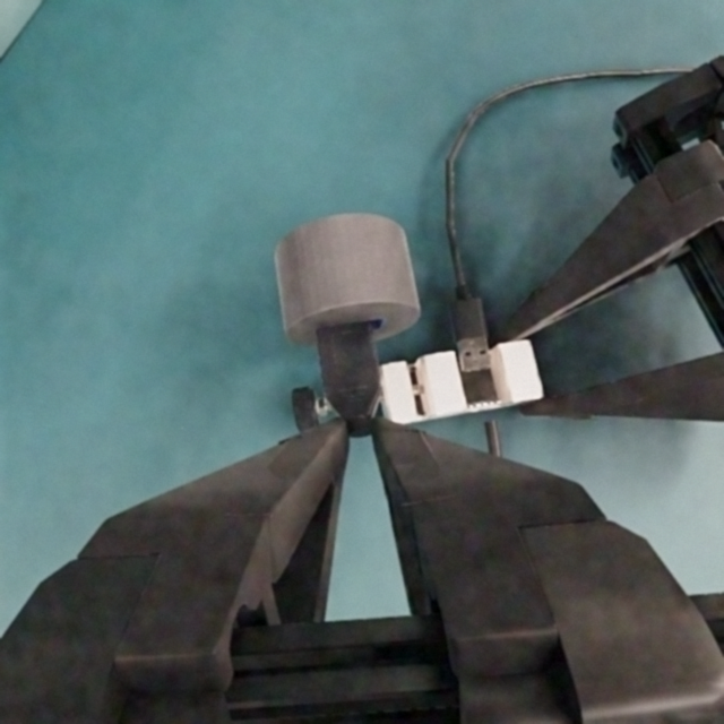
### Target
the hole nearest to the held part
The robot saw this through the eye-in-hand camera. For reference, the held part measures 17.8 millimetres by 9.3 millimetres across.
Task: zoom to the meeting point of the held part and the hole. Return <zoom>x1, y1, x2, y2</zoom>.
<zoom>250, 290, 430, 470</zoom>
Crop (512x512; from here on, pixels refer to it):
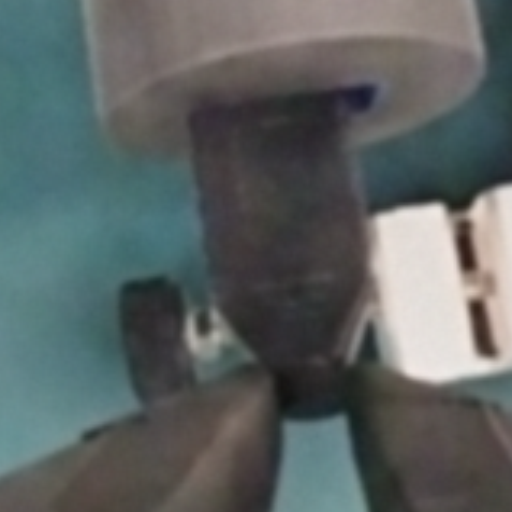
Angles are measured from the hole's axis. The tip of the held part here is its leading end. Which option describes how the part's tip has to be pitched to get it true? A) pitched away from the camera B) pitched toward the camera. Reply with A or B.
B
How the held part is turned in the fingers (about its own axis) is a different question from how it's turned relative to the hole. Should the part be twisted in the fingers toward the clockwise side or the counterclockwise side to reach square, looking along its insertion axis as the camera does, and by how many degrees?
the counterclockwise side, 3.8 degrees
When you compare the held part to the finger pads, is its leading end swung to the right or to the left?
left
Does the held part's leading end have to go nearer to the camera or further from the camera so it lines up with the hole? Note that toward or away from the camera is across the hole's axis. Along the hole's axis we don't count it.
further
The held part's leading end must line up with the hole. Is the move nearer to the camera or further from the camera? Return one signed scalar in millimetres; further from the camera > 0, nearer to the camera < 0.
+4
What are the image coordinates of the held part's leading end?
(264, 115)
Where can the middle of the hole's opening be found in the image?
(295, 108)
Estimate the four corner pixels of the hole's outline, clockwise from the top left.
(211, 105), (380, 82), (372, 111), (213, 133)
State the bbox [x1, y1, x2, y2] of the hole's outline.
[211, 82, 380, 133]
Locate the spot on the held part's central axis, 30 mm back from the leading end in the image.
(306, 369)
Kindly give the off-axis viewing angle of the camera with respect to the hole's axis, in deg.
72.7°
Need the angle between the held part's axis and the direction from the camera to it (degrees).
61.7°
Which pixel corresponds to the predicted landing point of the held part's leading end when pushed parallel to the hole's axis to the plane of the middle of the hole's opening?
(262, 103)
